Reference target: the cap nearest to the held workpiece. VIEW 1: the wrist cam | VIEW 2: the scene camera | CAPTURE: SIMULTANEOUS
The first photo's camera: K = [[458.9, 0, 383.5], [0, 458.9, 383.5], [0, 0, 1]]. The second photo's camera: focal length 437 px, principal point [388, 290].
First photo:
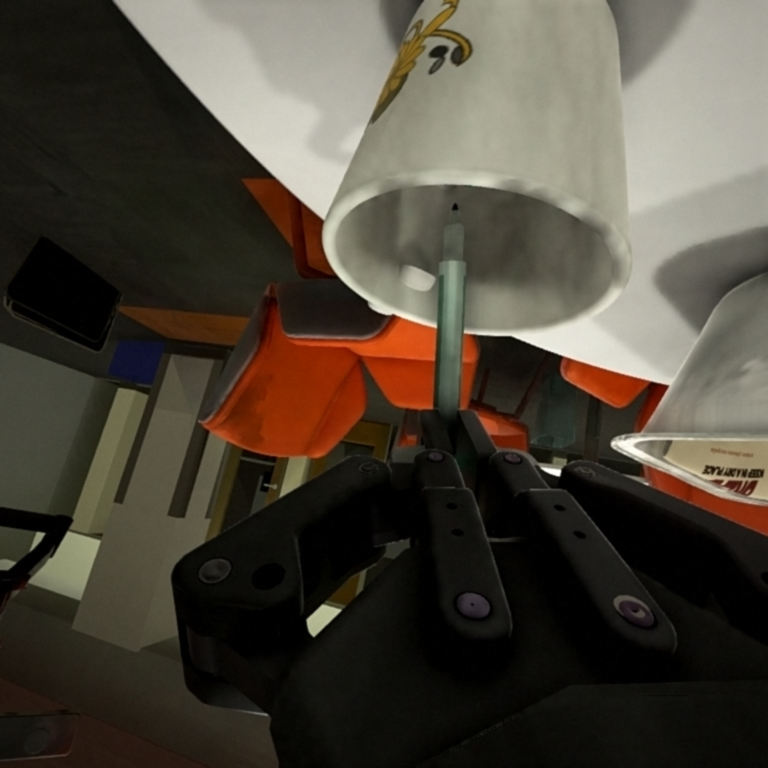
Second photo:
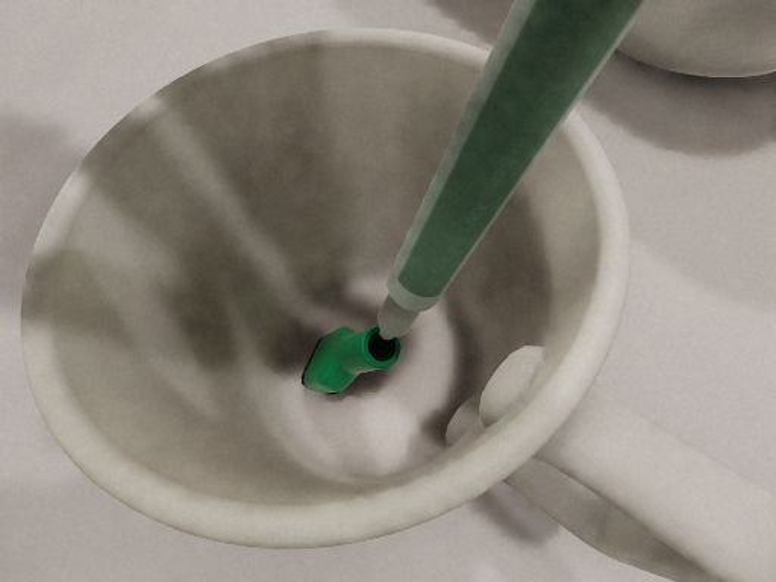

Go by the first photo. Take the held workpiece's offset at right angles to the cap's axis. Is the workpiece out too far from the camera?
No
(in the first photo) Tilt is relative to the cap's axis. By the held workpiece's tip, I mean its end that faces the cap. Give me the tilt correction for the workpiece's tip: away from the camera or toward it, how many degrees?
Toward the camera, 14°
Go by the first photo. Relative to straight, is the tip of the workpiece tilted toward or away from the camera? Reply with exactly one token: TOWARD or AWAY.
AWAY
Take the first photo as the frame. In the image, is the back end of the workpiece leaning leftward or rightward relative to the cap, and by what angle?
Rightward, 13°
